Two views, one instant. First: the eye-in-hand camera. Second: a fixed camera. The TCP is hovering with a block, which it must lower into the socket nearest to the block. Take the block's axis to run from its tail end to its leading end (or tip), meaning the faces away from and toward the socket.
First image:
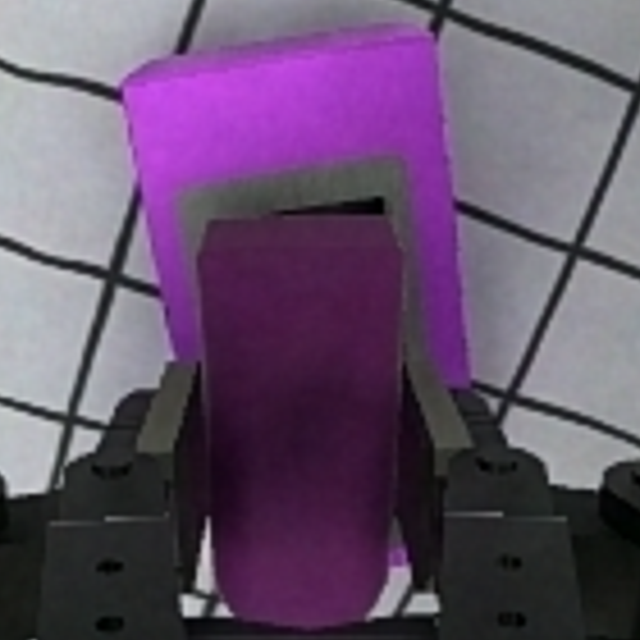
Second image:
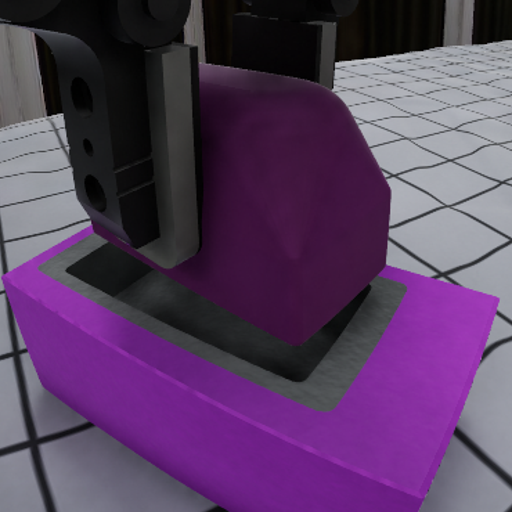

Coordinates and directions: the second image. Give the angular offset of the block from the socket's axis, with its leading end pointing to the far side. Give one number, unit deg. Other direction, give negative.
-1

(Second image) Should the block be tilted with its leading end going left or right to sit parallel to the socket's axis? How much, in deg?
0°

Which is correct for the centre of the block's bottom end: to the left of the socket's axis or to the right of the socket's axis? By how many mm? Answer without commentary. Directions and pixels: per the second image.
Right, 4.3 mm

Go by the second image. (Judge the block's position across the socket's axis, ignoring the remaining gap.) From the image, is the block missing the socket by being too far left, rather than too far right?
No

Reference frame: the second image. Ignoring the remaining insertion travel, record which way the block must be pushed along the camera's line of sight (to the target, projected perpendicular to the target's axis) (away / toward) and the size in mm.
Toward, 1.3 mm

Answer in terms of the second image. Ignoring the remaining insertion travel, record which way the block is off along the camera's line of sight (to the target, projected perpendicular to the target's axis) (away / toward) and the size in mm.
Away, 1.3 mm

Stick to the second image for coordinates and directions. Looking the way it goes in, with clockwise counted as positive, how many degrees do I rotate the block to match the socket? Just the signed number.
-8

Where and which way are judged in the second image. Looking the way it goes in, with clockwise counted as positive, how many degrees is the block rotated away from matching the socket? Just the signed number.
+8

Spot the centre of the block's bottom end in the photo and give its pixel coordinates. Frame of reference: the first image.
[298, 386]

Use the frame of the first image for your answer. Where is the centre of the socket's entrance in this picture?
[320, 379]

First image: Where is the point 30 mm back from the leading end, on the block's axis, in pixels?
[300, 475]

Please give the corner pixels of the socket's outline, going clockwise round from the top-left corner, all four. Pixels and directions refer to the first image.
[199, 223], [389, 194], [424, 514], [258, 537]

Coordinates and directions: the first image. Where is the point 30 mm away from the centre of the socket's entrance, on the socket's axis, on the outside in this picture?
[327, 460]

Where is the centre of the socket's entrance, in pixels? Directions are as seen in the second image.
[209, 279]

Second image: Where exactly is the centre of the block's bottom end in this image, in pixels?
[226, 249]

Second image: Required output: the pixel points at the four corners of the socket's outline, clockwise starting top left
[61, 269], [154, 214], [376, 285], [301, 385]

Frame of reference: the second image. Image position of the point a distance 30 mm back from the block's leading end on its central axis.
[217, 113]

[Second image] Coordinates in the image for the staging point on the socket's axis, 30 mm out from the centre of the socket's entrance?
[198, 151]

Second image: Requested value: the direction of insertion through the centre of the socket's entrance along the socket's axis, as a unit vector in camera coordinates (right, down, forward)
[0.04, 0.89, 0.45]

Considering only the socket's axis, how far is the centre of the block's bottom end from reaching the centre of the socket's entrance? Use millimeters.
6.8 mm

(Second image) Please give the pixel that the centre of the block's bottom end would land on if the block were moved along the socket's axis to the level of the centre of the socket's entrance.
[228, 275]

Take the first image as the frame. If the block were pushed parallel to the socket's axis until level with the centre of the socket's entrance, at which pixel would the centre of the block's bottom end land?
[298, 370]

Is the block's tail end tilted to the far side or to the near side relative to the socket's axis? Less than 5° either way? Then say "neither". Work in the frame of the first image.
neither
